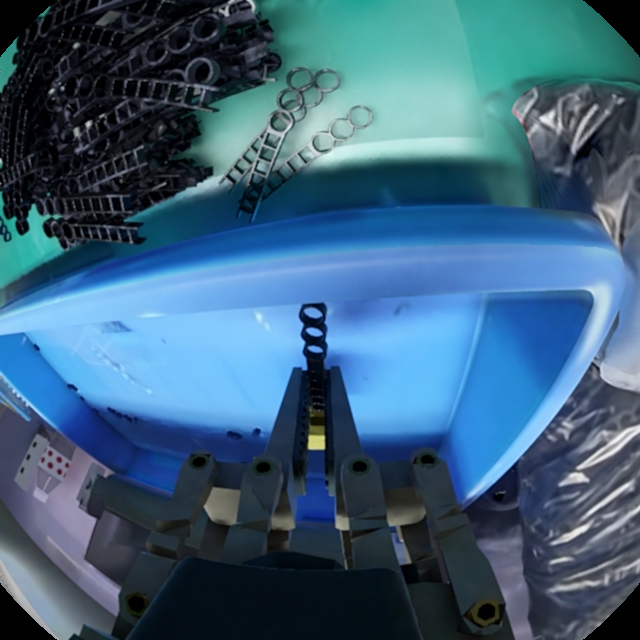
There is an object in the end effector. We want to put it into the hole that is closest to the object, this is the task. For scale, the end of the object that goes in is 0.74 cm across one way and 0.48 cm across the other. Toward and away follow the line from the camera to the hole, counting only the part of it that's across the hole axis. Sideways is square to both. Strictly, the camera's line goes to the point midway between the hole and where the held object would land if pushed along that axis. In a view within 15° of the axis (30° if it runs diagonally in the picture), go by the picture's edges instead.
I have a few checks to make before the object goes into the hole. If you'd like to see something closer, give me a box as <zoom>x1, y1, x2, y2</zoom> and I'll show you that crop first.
<zoom>270, 360, 370, 460</zoom>
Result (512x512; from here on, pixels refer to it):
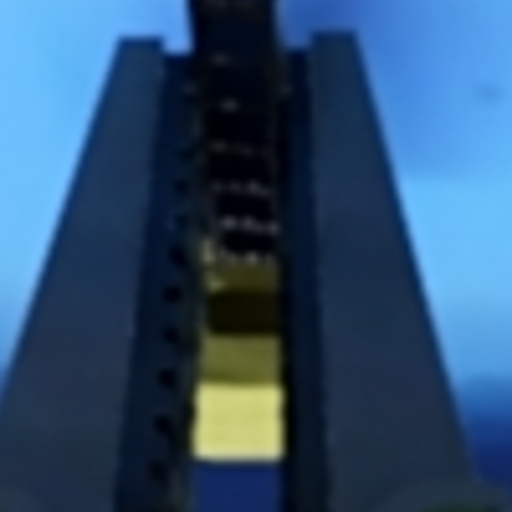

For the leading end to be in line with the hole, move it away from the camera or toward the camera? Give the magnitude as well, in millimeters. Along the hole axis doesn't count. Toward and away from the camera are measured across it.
Toward, 0.8 mm

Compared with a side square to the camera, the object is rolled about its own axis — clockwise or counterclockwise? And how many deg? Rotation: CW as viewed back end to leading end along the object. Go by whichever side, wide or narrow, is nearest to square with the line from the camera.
Clockwise, 12°

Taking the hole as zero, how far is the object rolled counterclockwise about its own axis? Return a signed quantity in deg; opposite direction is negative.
-11

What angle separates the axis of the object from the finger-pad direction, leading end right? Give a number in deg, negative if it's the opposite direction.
0

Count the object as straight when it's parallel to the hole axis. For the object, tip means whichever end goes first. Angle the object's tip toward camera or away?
away

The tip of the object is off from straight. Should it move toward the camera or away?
away

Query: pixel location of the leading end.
(253, 265)

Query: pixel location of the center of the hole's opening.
(269, 291)

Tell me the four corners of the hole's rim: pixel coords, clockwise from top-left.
(206, 241), (330, 245), (333, 340), (206, 337)

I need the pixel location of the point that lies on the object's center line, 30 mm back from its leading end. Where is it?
(240, 76)

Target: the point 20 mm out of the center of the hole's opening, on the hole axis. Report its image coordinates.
(304, 231)

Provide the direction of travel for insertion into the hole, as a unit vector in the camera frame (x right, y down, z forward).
[-0.15, 0.57, 0.81]

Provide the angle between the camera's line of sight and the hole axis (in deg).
18°

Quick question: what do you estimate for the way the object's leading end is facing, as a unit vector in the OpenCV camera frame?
[0.03, 0.77, 0.63]

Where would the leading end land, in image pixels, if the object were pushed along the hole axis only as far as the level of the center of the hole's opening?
(249, 272)
